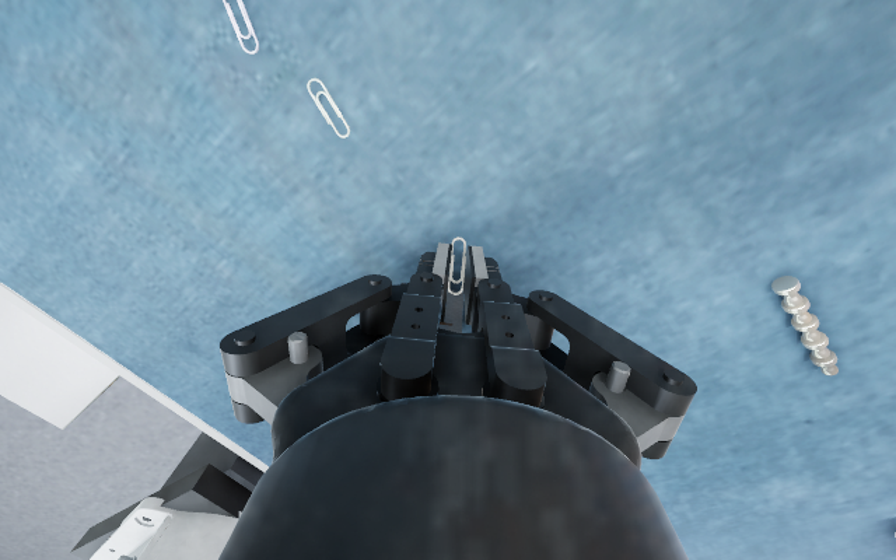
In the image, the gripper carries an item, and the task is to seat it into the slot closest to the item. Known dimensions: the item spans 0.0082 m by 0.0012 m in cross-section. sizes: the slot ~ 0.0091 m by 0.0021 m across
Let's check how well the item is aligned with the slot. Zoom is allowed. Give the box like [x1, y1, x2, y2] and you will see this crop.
[360, 220, 500, 360]
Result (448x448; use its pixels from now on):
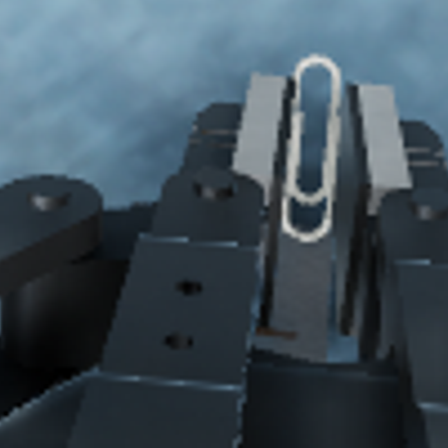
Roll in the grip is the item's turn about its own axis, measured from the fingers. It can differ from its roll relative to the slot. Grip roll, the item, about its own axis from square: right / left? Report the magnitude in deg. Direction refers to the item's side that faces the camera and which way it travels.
Unclear from this view: somewhere between 18° left and 17° right. I'd look again from closer, or from another side.
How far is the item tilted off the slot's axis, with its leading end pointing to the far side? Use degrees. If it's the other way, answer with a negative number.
-19
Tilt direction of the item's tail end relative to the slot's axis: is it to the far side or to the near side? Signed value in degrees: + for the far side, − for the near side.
19
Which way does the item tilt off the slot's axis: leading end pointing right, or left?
right
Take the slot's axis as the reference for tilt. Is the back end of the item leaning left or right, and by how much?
Left, 4°
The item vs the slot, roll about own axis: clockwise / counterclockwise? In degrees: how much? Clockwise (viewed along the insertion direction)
Hard to tell from this view: somewhere between 5° clockwise and 30° counterclockwise. I'd look again from closer, or from another side.
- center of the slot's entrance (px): (270, 332)
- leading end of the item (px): (303, 240)
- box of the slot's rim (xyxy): [241, 324, 298, 340]
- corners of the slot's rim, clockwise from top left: (243, 324), (298, 332), (297, 340), (241, 332)
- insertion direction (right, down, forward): [-0.14, 0.86, 0.50]
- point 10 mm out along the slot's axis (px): (278, 281)
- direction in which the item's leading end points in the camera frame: [-0.09, 0.98, 0.19]
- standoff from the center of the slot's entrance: 0.018 m
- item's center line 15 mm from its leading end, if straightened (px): (318, 156)
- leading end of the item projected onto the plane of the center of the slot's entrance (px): (287, 334)
